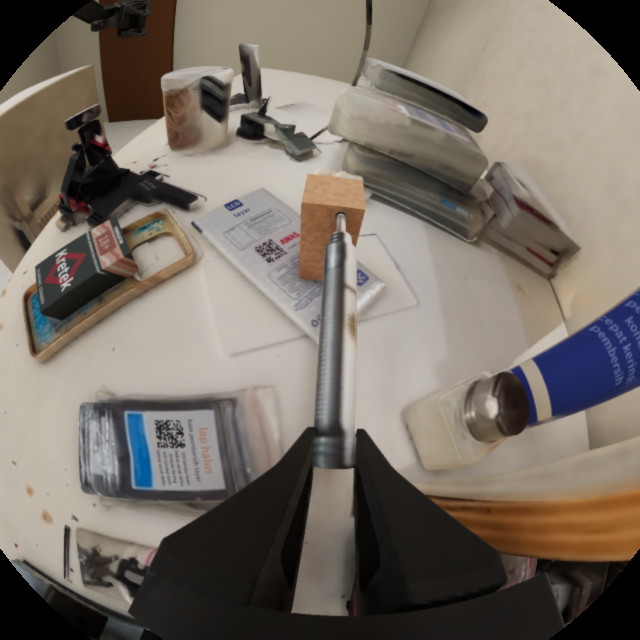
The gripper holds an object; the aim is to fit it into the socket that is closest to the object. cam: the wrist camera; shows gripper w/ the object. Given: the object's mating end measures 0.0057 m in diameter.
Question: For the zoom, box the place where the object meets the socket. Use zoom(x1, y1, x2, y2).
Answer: zoom(300, 180, 400, 280)
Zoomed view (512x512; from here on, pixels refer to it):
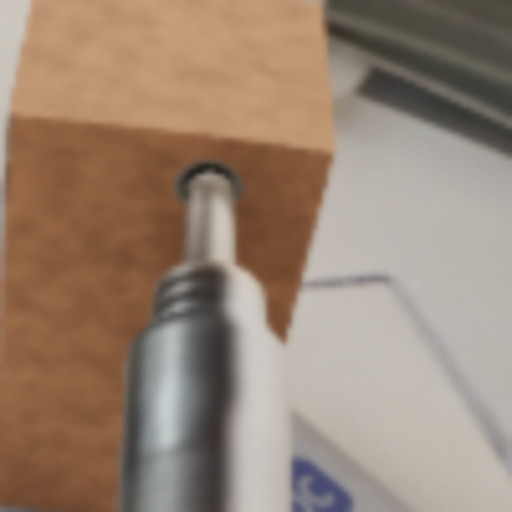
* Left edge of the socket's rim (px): [180, 185]
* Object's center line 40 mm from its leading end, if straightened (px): [203, 445]
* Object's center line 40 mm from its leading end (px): [204, 472]
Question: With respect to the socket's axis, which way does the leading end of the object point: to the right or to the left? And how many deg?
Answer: Left, 0.3°
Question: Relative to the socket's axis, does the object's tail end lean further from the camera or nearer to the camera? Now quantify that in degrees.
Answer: Further, 6.2°
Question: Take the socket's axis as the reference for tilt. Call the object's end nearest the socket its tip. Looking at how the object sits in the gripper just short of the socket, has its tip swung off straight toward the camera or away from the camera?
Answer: Its tip has swung 6.2° toward the camera.
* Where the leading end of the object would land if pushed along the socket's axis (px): [210, 164]
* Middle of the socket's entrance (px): [208, 186]
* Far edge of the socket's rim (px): [208, 208]
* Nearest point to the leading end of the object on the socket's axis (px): [208, 210]
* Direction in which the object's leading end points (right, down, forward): [0.06, -0.91, 0.40]
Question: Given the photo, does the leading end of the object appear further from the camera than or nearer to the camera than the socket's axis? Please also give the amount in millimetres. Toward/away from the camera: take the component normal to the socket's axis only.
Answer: Nearer, 3.3 mm
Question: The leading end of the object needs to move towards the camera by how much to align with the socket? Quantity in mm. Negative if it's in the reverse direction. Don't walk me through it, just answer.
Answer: -3.3
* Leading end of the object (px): [210, 188]
